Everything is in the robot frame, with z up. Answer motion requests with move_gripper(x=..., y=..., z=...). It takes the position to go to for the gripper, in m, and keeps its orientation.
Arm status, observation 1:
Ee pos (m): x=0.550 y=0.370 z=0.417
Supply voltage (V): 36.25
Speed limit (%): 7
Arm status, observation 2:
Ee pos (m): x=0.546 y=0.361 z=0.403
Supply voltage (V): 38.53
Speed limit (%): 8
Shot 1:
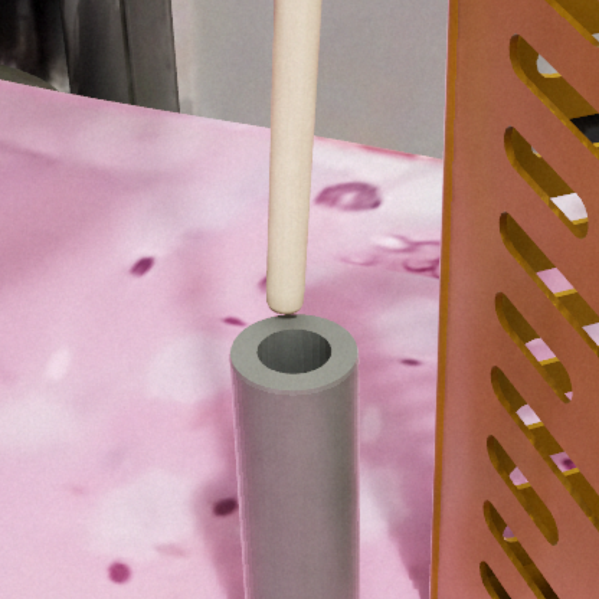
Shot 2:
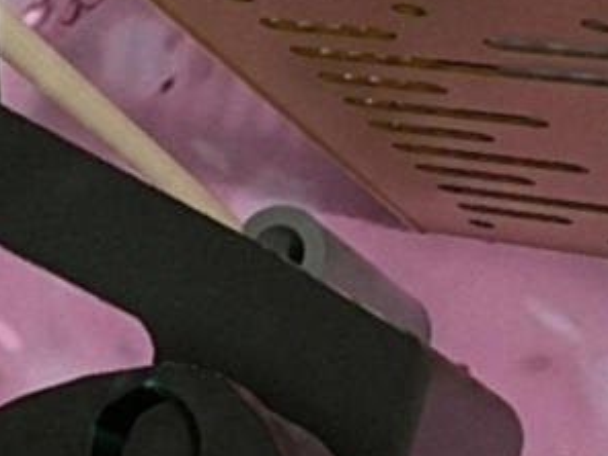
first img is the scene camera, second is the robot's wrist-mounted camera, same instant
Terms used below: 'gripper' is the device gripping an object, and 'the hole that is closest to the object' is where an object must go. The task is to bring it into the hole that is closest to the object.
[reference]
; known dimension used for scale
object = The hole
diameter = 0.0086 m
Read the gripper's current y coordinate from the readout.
0.361 m
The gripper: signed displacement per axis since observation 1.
x=-0.004 y=-0.009 z=-0.014
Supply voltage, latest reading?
38.53 V
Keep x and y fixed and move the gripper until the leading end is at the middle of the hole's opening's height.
move_gripper(x=0.546, y=0.361, z=0.403)
